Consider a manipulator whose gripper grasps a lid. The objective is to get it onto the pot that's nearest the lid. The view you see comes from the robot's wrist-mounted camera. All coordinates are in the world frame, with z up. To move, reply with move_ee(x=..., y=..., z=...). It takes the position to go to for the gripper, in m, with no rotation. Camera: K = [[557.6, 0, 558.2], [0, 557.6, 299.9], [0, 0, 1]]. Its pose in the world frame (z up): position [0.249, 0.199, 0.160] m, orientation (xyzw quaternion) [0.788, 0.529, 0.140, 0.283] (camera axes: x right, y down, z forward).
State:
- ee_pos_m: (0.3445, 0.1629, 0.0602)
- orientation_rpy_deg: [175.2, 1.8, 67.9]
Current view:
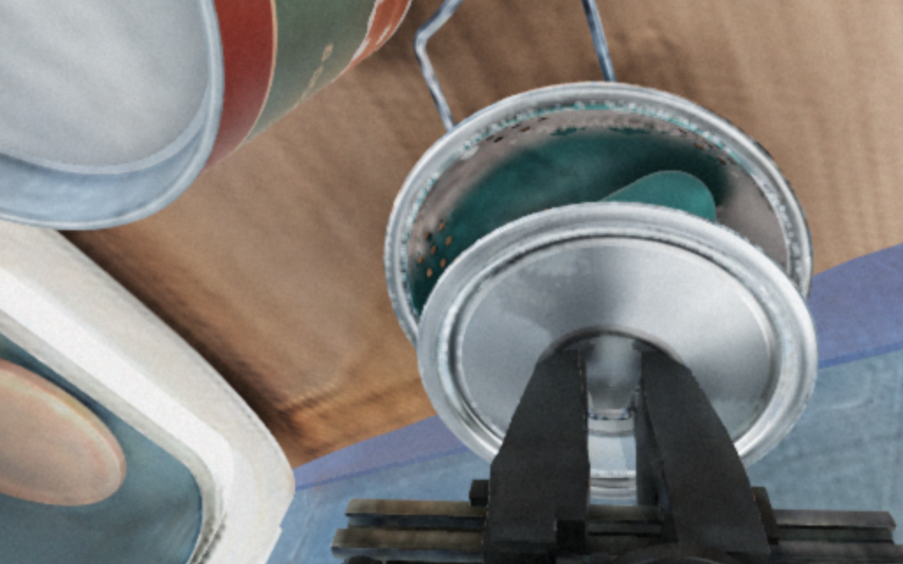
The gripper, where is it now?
(0.3445, 0.1629, 0.0602)

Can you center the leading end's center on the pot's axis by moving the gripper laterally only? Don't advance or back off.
move_ee(x=0.3219, y=0.1666, z=0.0602)

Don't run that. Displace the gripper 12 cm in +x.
move_ee(x=0.4645, y=0.1629, z=0.0602)
